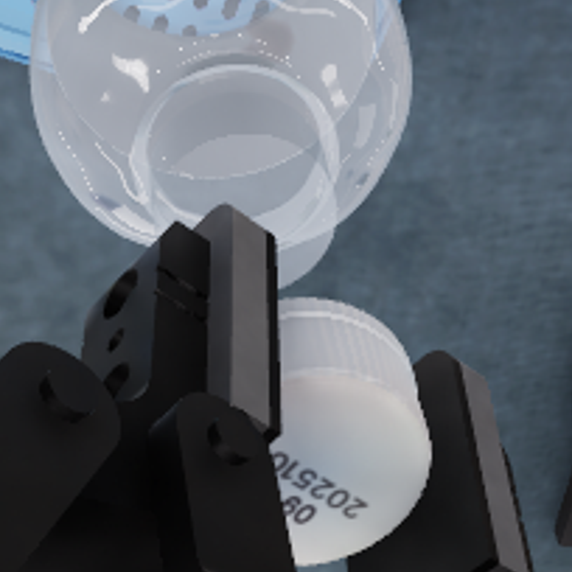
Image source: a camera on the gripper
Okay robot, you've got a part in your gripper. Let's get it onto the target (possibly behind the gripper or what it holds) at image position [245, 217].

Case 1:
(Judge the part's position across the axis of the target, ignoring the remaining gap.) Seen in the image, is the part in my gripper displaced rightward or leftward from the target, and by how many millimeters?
Rightward, 2 mm
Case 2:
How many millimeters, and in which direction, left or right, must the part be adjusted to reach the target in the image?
2 mm, left
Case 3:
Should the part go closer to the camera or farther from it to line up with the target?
Closer
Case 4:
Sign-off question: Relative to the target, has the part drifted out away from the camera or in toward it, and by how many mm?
Out away from the camera, 11 mm
